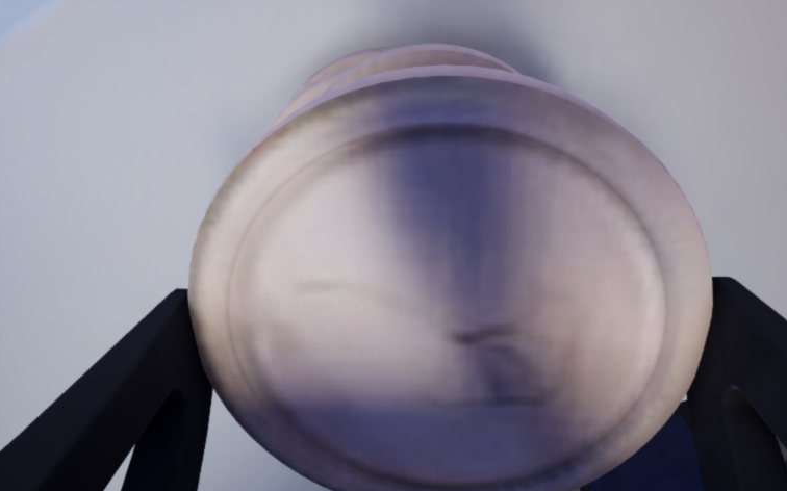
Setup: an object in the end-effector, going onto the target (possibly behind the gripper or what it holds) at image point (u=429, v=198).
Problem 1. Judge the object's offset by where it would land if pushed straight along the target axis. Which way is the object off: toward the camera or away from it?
Toward the camera, 8 mm.

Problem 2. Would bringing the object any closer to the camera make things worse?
Yes

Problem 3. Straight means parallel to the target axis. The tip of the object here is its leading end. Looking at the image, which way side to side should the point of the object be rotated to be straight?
Left

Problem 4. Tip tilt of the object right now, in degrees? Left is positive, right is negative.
-3°

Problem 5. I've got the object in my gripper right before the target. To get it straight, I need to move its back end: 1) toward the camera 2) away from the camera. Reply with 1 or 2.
2

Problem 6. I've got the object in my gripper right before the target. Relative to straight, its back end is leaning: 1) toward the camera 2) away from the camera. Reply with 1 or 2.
1

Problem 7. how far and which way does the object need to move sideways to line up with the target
1 mm right

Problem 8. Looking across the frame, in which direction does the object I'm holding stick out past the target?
To the left.
